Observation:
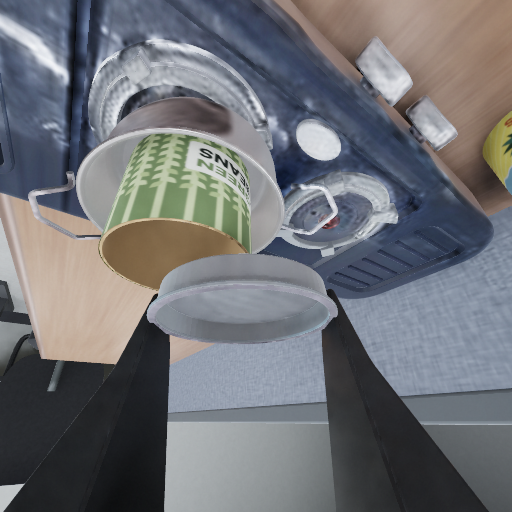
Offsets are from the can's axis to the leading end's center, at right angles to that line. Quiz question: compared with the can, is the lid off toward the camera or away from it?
Toward it
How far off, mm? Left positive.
-26.1 mm
